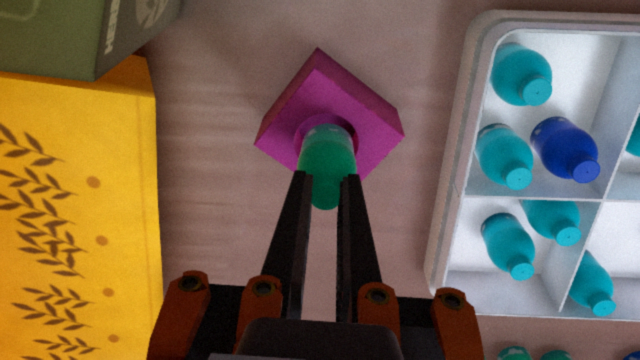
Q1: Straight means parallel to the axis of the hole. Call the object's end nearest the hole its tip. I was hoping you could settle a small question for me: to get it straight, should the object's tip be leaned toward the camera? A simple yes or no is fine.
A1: No

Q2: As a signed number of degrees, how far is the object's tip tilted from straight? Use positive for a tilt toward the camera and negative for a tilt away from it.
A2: +4.4°

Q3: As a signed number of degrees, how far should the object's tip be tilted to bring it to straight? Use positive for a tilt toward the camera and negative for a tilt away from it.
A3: -4.4°

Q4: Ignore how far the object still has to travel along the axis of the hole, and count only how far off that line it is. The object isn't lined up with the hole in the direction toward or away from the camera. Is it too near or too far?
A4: Too near

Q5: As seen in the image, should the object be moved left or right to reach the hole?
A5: Left

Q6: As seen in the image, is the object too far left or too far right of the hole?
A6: Too far right
